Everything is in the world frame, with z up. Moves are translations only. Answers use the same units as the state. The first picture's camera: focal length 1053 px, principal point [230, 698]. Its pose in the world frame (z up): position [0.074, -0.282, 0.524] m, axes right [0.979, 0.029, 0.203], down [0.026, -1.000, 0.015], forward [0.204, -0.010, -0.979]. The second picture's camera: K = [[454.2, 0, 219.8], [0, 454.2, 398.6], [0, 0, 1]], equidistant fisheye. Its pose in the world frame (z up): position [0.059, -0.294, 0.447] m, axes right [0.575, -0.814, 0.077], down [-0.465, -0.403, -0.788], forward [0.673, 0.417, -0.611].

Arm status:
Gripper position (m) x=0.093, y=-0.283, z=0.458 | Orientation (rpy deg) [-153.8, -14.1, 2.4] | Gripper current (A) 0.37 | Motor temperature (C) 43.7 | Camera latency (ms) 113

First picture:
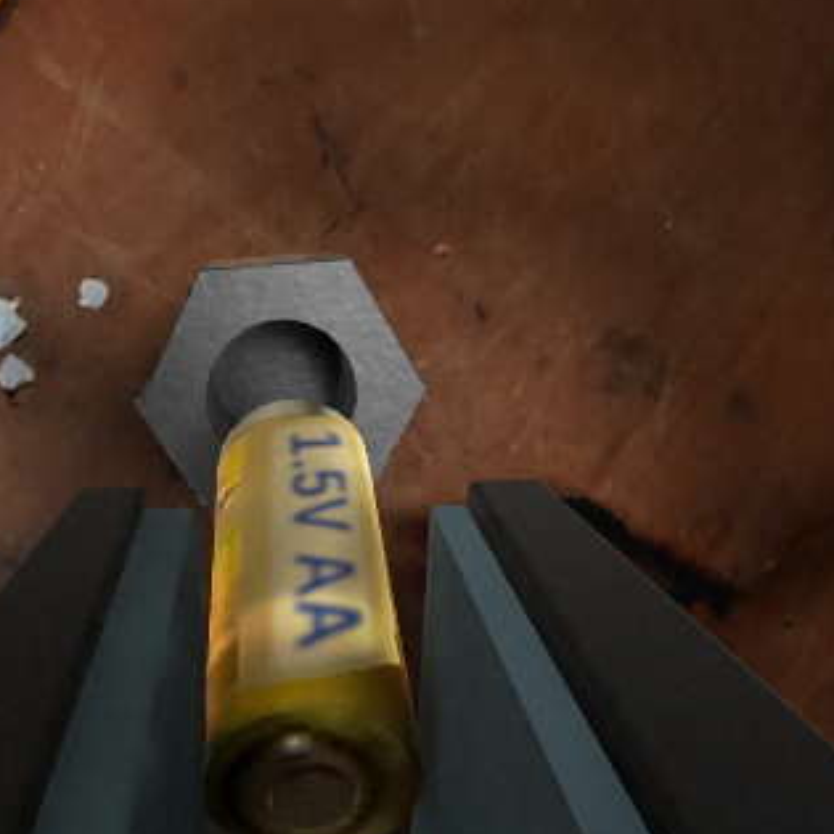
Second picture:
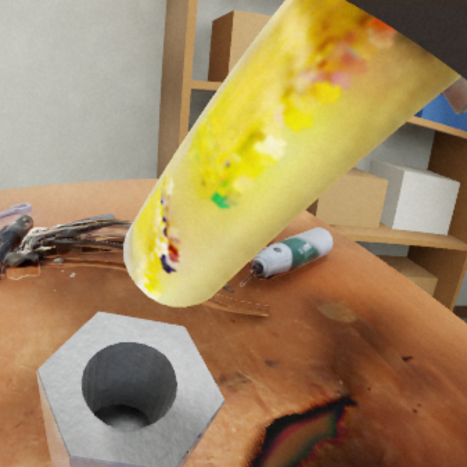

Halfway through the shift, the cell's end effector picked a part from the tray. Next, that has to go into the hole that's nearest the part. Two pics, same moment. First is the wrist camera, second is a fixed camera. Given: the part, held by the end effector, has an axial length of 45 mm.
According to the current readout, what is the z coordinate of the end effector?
0.458 m
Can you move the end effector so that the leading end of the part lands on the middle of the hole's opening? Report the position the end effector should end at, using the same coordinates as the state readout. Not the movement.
x=0.099, y=-0.268, z=0.429
